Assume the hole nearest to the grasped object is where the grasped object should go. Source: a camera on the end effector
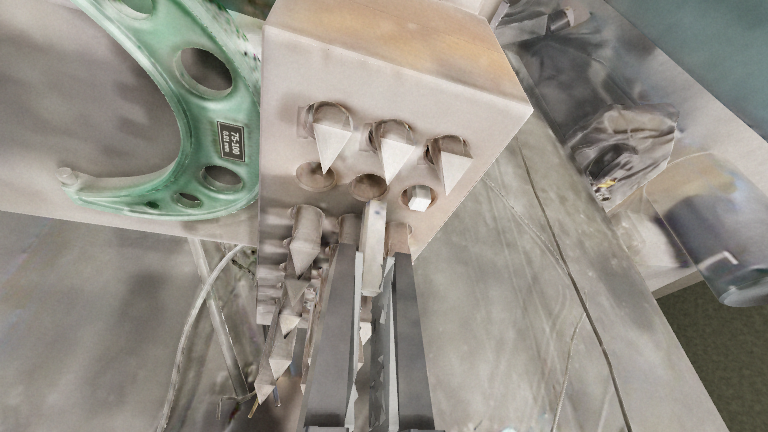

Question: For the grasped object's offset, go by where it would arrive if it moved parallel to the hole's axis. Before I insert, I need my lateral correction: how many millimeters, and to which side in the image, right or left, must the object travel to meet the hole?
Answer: 2 mm, left
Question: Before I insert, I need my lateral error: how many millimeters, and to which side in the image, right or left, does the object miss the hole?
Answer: 2 mm, right
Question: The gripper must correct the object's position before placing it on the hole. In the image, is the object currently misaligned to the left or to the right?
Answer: To the right
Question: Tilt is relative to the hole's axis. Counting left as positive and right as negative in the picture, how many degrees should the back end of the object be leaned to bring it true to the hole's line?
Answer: -4°
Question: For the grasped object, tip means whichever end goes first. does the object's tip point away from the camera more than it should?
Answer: no
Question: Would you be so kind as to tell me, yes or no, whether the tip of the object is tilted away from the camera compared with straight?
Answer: No
